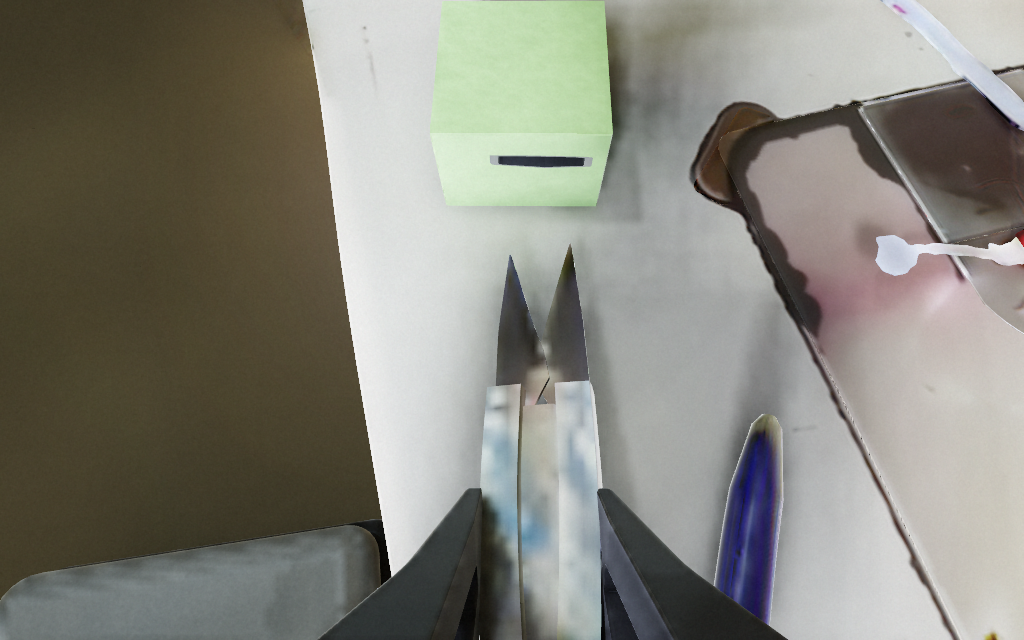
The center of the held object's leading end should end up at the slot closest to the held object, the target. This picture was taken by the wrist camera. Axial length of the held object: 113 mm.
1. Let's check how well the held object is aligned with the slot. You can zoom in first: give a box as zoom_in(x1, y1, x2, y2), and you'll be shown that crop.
zoom_in(280, 80, 820, 620)
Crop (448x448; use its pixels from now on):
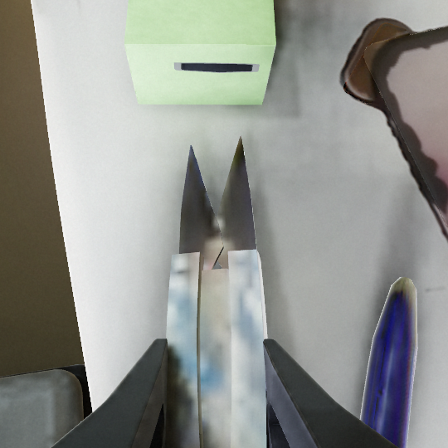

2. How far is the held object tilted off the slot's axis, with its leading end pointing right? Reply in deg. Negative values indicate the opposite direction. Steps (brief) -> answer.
Leading end at x=216, y=140
50 mm back along its center line: x=218, y=289
If it were straight, that would be at x=216, y=296
The difference has a component of 2.2 px right
At about 3.66 px/mm, that's 2.2 / 3.66 = 0.6 mm
Its back end leans asin(0.6 / 50) = 1° that way, so its leading end points left
Answer: -1

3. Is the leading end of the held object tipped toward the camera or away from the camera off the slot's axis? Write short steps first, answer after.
If it were straight, the held object would be seen about 61° from end-on
It's seen about 52° from end-on
Its back end leans 61 - 52 = 9° toward the camera, so its leading end points away from the camera
Answer: Away

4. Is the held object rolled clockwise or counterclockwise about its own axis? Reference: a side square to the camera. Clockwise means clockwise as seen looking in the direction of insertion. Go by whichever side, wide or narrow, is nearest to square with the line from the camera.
Counterclockwise

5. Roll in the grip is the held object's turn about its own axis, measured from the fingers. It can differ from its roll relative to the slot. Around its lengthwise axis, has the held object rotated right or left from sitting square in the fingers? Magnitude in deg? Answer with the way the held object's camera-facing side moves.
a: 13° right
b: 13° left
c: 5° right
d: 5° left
b

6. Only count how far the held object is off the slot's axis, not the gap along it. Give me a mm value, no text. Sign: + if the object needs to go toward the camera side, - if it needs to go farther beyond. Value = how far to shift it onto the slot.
5.3

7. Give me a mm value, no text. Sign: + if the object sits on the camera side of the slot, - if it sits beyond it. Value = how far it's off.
-5.3
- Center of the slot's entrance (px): x=216, y=67
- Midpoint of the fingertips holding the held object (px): x=214, y=358
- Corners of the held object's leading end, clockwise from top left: x=190, y=142, x=241, y=135, x=242, y=138, x=191, y=145
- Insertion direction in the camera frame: [0.02, -0.93, 0.37]
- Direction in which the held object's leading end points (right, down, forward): [0.01, -0.86, 0.51]

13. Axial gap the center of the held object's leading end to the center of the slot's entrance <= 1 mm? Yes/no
No
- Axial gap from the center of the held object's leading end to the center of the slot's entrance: 24.5 mm
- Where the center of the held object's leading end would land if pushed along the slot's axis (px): x=216, y=77
